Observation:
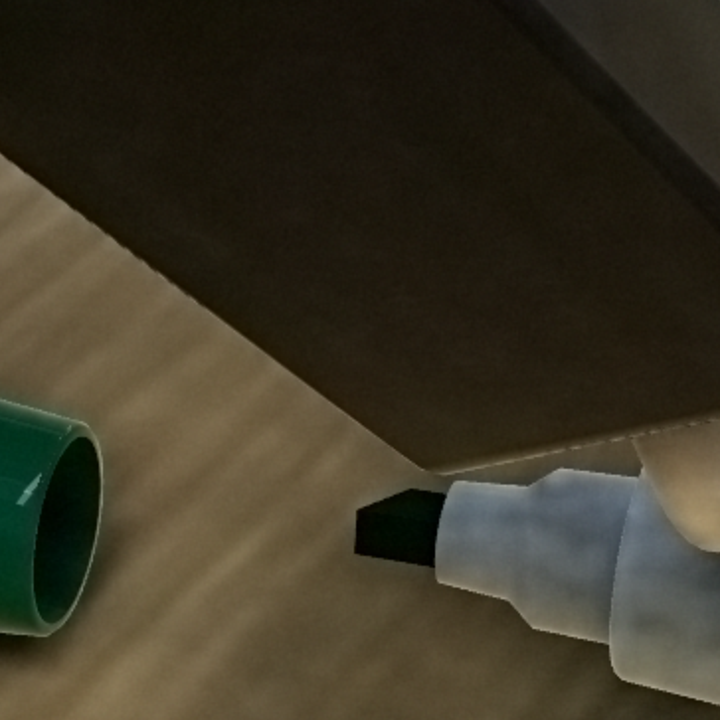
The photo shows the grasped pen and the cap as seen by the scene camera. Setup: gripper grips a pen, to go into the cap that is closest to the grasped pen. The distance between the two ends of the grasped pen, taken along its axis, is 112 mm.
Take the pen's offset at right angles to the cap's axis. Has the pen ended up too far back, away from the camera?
Yes
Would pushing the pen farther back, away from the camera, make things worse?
Yes
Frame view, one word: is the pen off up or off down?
up
